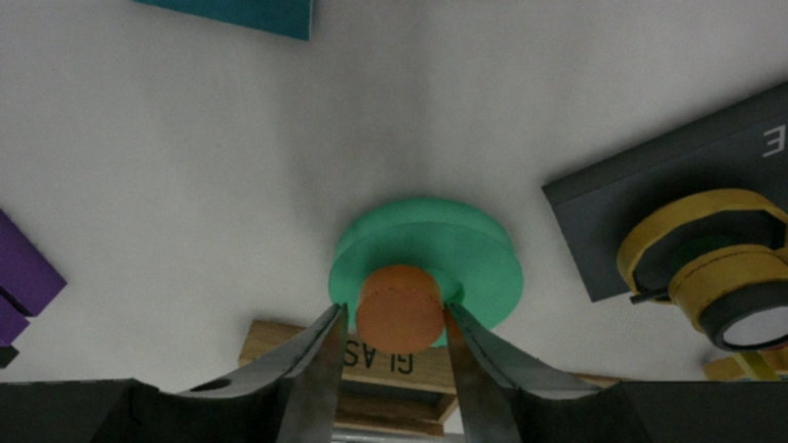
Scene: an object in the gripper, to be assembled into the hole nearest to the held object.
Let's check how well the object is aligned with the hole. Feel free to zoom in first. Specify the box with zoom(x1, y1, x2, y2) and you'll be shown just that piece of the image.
zoom(290, 190, 500, 400)
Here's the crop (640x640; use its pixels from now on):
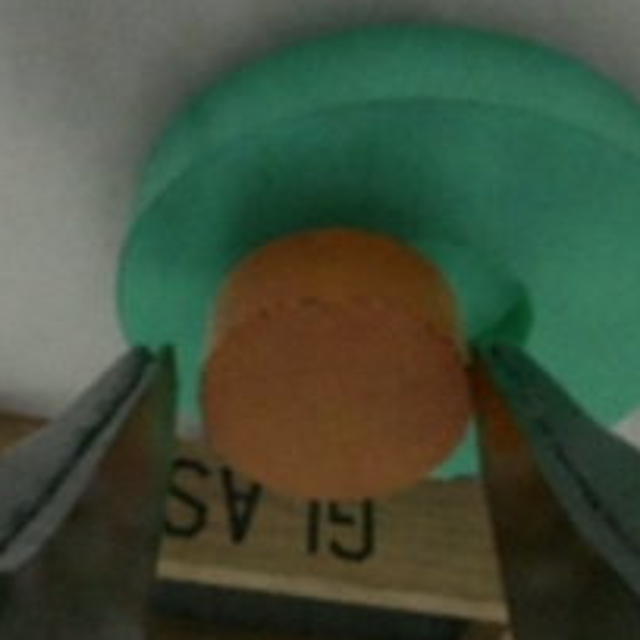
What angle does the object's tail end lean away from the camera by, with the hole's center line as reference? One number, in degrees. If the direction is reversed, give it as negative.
-11
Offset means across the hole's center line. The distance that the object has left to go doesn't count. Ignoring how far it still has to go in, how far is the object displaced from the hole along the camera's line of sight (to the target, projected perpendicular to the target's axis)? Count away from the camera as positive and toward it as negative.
-9 mm
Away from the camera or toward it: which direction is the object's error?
Toward the camera.
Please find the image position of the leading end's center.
(335, 330)
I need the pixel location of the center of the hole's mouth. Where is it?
(410, 323)
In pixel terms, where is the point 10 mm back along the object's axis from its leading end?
(335, 379)
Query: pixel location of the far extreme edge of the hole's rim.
(409, 395)
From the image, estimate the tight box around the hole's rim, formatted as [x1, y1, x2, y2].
[288, 241, 533, 394]
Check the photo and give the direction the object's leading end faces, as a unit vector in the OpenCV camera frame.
[0.01, -0.48, 0.88]
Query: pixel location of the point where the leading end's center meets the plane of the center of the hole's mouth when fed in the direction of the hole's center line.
(335, 285)
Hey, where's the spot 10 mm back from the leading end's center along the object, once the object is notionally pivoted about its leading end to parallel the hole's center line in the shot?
(334, 389)
